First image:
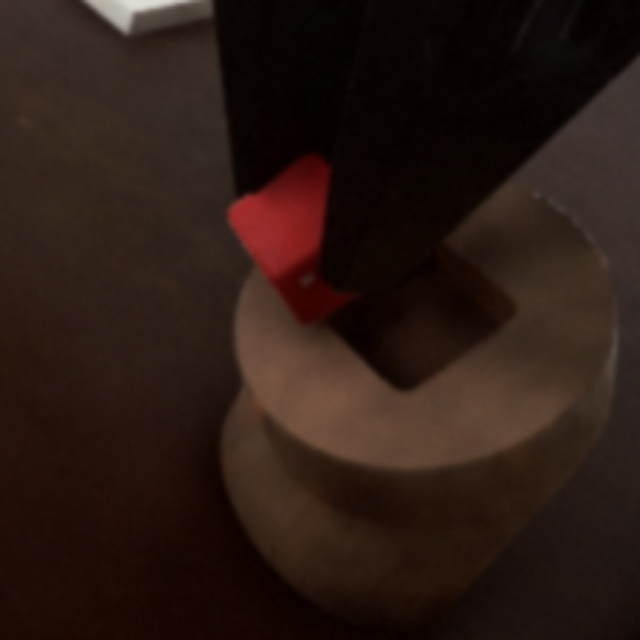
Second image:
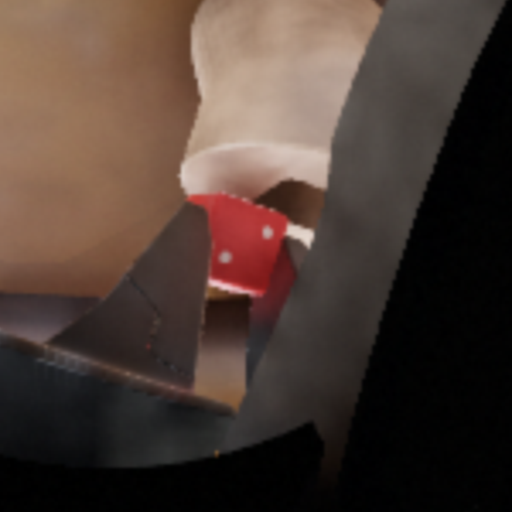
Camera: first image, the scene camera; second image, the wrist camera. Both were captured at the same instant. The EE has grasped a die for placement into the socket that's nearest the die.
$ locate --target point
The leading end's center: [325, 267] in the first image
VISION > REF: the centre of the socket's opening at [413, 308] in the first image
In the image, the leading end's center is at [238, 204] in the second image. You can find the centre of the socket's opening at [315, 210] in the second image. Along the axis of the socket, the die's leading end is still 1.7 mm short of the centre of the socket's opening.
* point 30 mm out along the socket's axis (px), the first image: [384, 143]
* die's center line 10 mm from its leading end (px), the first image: [302, 229]
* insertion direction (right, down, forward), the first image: [0.33, 0.57, 0.75]
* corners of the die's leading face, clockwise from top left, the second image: [185, 191], [221, 188], [294, 216], [253, 217]
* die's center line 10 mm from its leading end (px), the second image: [222, 260]
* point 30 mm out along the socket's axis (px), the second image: [277, 383]
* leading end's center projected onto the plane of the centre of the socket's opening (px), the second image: [241, 194]
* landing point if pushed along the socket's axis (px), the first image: [328, 275]
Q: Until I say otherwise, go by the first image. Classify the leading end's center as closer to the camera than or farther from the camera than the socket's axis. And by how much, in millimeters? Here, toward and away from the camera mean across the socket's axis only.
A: 8 mm farther
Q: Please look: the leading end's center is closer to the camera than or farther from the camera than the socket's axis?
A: farther
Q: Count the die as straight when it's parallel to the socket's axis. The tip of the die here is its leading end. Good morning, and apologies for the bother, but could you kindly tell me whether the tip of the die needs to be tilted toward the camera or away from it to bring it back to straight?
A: Toward
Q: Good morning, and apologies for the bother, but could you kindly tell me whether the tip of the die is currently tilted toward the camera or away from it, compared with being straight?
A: Away
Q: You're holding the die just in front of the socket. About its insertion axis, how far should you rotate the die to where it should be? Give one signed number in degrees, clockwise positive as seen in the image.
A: -10°
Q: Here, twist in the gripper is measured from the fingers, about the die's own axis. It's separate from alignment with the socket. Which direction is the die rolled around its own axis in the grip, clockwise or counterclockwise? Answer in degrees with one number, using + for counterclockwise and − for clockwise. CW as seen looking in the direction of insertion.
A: -11
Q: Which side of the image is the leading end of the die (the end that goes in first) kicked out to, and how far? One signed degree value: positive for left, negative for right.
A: -9°
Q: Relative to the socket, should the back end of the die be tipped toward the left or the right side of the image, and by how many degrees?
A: Toward the right side, 9 degrees
